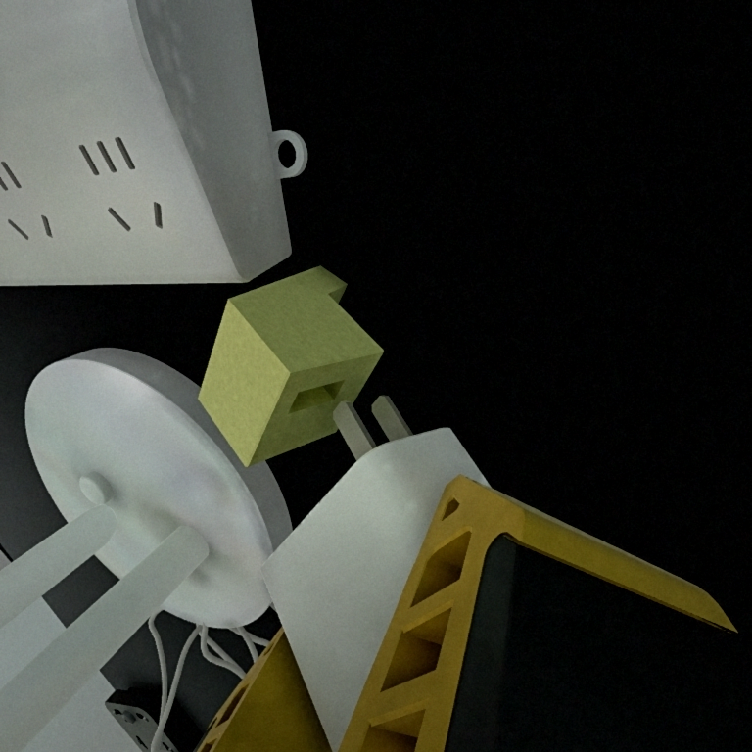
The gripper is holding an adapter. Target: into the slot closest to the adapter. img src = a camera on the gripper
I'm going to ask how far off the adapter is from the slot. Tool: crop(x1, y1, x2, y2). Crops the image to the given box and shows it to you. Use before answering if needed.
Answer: crop(250, 300, 510, 560)
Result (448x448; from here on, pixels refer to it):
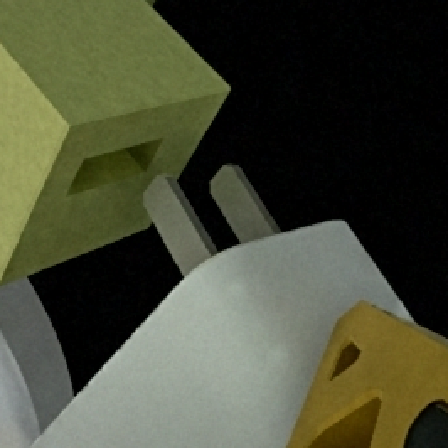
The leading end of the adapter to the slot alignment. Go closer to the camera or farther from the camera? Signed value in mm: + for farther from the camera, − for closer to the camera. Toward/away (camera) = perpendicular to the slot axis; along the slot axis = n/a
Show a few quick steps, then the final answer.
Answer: Leading end at [188, 177], slot at [116, 166]
Gap along the axis ≈ 6.9 mm
Pushed straight in, it lands at [159, 144]
Its miss has a component of 11.5 px farther from the camera
Scale that way ≈ 2.95 px/mm
Offset = 11.5 / 2.95 = 3.9 mm
So: -3.9
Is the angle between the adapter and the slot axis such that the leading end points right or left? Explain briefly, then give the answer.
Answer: Leading end at [188, 177]
30 mm back along its center line: [302, 367]
If it were straight, that would be at [336, 342]
The difference has a component of 41.4 px left
At about 7.99 px/mm, that's 41.4 / 7.99 = 5.2 mm
Its back end leans asin(5.2 / 30) = 10° that way, so its leading end points right
So: right
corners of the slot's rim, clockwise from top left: [83, 159], [164, 137], [145, 172], [65, 197]
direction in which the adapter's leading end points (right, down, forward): [-0.49, -0.76, 0.42]
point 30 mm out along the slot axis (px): [257, 332]
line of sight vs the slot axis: 65°
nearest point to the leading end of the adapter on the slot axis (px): [146, 201]
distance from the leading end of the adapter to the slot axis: 7.6 mm
